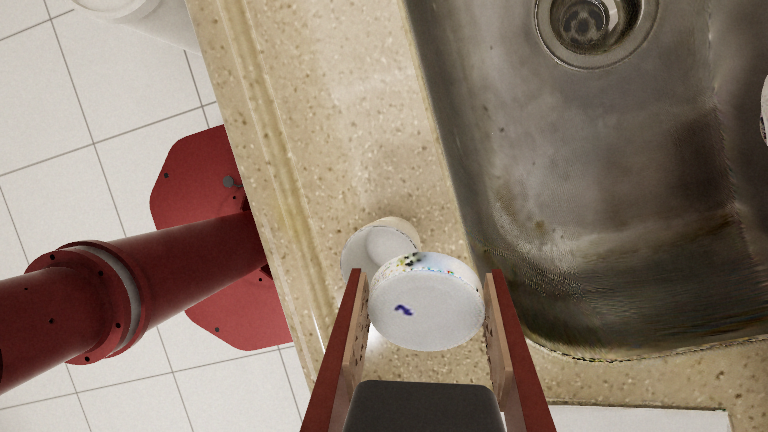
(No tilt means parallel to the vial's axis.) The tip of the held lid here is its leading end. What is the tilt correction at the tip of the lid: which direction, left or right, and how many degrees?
Right, 8°

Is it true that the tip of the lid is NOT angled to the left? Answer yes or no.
no

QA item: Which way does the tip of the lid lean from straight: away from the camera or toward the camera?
The tip leans 24° toward the camera.

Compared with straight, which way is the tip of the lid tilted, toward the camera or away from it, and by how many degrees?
Toward the camera, 24°

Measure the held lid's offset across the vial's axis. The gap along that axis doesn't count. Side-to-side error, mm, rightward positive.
22 mm
